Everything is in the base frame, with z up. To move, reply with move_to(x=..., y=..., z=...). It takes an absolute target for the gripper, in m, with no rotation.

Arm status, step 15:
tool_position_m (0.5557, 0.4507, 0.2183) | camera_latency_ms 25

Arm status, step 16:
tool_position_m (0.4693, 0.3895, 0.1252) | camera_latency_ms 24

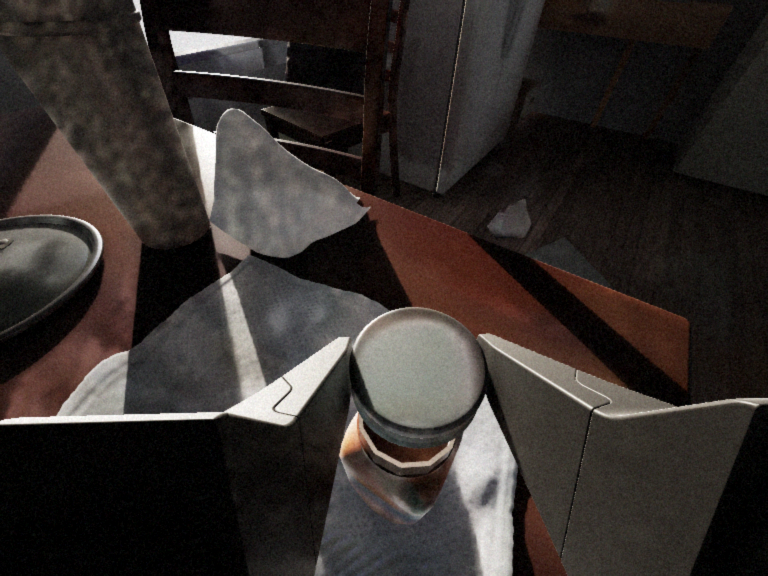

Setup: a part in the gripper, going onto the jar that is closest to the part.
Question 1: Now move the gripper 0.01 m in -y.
move_to(x=0.4693, y=0.3795, z=0.1252)
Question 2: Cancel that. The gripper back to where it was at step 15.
move_to(x=0.5557, y=0.4507, z=0.2183)
